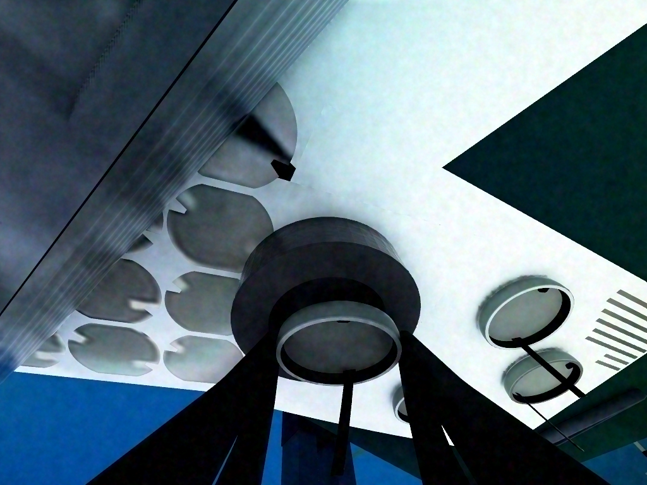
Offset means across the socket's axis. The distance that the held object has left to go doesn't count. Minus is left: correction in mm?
-3 mm
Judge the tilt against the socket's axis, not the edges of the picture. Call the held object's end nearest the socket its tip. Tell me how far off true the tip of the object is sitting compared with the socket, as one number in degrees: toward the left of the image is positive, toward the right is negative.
-5°
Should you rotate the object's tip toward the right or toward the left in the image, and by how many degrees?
Toward the left, 5°
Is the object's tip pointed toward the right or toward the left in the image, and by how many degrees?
Toward the right, 5°
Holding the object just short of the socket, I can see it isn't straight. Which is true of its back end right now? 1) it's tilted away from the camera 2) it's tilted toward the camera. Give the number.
1
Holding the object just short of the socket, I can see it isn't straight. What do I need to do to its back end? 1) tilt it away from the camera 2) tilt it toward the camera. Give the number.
2
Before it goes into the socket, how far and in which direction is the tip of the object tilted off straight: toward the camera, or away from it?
7° toward the camera
